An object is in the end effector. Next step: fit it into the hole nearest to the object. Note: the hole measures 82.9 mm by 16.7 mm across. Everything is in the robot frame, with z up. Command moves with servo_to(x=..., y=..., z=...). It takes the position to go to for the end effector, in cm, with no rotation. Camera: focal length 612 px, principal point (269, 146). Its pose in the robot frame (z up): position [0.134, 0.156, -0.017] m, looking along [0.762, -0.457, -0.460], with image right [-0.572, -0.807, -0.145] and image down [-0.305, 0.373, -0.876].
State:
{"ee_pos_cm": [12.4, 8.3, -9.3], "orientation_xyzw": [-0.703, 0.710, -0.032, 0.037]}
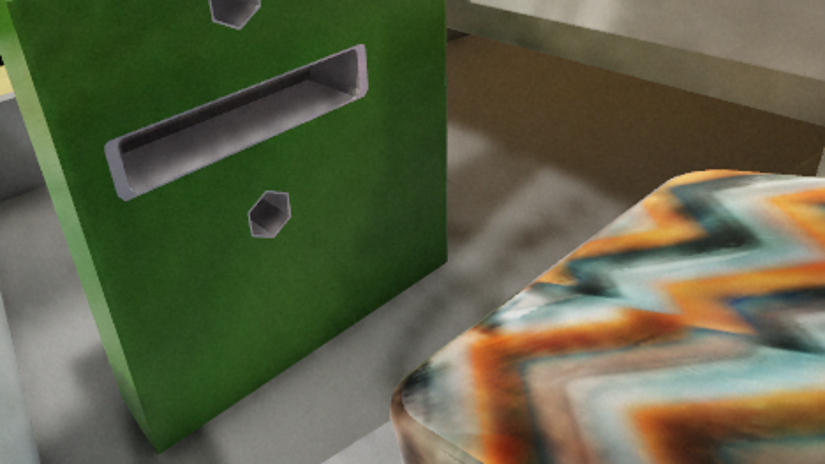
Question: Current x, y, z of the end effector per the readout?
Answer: [12.4, 8.3, -9.3]
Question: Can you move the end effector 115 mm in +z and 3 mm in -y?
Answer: servo_to(x=12.4, y=8.0, z=2.2)
